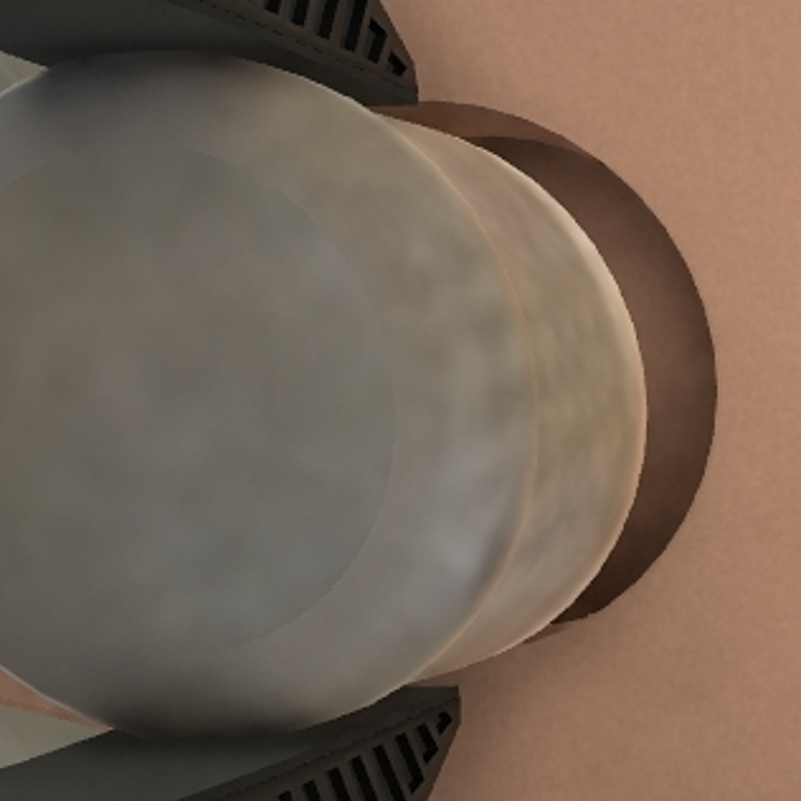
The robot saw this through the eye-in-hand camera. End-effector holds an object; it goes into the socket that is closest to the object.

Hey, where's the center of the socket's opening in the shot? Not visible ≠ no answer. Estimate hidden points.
(439, 383)
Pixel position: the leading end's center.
(386, 404)
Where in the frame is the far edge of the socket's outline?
(156, 370)
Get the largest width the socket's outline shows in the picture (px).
570
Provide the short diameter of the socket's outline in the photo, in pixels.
539
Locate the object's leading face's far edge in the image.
(129, 392)
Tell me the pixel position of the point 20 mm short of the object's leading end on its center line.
(292, 404)
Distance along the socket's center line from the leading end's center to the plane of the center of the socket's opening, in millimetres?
7.6 mm
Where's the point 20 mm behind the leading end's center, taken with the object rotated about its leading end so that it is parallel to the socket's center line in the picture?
(322, 402)
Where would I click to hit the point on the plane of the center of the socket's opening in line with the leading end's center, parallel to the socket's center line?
(407, 404)
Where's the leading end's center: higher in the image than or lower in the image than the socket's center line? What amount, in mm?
2.8 mm lower
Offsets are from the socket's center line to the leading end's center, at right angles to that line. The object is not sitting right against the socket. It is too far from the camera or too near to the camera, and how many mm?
Too far from the camera, by 3.9 mm.
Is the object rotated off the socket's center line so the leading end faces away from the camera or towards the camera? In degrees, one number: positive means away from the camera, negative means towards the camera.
-9
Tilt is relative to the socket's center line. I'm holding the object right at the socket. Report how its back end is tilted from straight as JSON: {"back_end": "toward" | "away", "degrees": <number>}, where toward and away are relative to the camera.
{"back_end": "away", "degrees": 9}
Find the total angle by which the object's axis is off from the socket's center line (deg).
9
